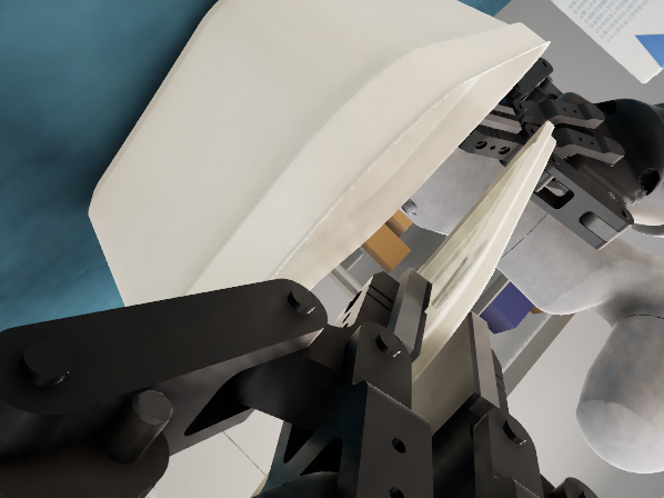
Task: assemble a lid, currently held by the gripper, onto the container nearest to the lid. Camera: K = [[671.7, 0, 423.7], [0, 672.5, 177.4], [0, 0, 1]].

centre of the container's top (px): (395, 190)
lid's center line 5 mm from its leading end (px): (425, 298)
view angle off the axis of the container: 86°
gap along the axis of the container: 30.4 mm
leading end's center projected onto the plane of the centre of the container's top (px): (356, 232)
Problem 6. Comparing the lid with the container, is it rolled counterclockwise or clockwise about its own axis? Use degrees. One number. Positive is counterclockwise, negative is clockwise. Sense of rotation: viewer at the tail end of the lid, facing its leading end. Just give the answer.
0
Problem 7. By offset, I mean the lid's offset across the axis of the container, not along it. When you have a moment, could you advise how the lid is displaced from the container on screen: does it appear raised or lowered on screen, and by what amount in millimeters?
Lowered, 20.9 mm
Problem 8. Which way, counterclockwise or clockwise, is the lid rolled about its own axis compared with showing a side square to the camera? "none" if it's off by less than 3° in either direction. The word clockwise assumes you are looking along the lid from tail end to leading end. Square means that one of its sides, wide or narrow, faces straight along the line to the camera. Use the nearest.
counterclockwise
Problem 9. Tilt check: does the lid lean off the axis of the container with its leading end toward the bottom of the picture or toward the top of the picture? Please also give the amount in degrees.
5° down
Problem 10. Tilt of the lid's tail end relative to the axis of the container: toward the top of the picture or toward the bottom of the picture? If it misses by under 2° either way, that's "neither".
up
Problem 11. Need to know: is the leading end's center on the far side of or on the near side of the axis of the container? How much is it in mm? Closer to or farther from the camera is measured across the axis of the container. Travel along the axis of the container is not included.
Can't tell exactly from this view: probably between 5.0 mm to the far side and 25.0 mm to the far side. I'd look again from closer, or from another side.
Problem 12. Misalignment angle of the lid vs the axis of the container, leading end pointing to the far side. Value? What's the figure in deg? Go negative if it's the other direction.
0
